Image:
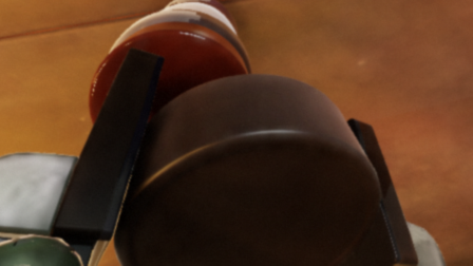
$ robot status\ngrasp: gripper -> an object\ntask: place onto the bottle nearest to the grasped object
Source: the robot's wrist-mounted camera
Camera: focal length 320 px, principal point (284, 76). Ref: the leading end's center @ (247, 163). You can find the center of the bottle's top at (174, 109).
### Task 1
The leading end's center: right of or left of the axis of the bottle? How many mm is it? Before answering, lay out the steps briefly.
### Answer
Leading end at (247, 163), bottle at (174, 109)
Gap along the axis ≈ 13.4 mm
Pushed straight on, it lands at (243, 135)
Its miss has a component of 70.0 px right
Scale that way ≈ 3.85 px/mm
Offset = 70.0 / 3.85 = 18.2 mm
Answer: 18.2 mm right

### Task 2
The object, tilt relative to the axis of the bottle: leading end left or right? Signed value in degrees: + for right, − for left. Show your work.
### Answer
Leading end at (247, 163)
10 mm back along its center line: (253, 197)
If it were straight, that would be at (251, 190)
The difference has a component of 2.4 px right
At about 4.76 px/mm, that's 2.4 / 4.76 = 0.5 mm
Its rear end leans asin(0.5 / 10) = 3° that way, so its leading end points left
Answer: -3

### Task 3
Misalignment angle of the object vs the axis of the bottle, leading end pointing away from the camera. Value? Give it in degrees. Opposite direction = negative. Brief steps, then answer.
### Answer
If it were straight, the object would be seen about 33° from end-on
It's seen about 46° from end-on
Its rear end leans 46 - 33 = 13° farther from the camera, so its leading end points closer to the camera
Answer: -13

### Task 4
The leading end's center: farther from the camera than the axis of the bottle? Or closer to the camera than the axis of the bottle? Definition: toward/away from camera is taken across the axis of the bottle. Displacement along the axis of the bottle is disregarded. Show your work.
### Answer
Leading end at (247, 163), bottle at (174, 109)
Gap along the axis ≈ 13.4 mm
Pushed straight on, it lands at (243, 135)
Its miss has a component of 24.8 px farther from the camera
Scale that way ≈ 3.41 px/mm
Offset = 24.8 / 3.41 = 7.3 mm
Answer: Farther
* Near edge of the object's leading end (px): (261, 70)
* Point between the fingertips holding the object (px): (250, 104)
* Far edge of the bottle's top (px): (173, 178)
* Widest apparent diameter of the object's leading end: 217 px
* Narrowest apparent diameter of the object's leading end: 155 px
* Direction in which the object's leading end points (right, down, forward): [-0.21, -0.50, 0.84]
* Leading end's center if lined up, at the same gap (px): (166, 134)
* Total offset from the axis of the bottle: 19.6 mm
